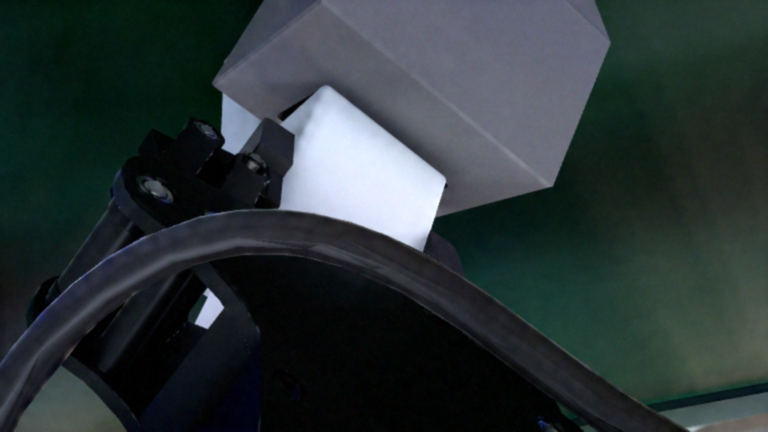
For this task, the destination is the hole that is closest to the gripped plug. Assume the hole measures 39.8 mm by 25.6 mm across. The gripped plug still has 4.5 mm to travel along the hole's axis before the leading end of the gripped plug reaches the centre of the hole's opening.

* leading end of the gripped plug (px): [360, 153]
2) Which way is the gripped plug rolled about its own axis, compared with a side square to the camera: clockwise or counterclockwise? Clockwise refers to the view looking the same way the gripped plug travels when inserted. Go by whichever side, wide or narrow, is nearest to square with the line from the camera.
clockwise
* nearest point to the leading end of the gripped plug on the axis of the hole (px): [353, 165]
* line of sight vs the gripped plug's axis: 47°
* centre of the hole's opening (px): [361, 150]
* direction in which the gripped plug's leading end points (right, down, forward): [0.27, -0.73, 0.63]
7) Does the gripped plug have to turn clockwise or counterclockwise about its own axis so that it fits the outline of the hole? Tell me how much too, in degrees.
2° clockwise
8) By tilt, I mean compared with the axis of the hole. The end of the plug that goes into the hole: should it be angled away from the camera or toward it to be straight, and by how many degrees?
Toward the camera, 16°
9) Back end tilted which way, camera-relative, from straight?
Toward the camera.
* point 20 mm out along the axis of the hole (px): [326, 217]
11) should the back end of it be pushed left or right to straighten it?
left
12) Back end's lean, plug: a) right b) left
a
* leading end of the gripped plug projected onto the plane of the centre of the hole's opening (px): [368, 137]
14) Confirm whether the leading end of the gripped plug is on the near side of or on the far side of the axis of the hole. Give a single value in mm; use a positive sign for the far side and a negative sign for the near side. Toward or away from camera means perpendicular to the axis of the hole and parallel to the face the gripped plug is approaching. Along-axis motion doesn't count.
-7.8
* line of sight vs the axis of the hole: 63°
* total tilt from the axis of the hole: 17°
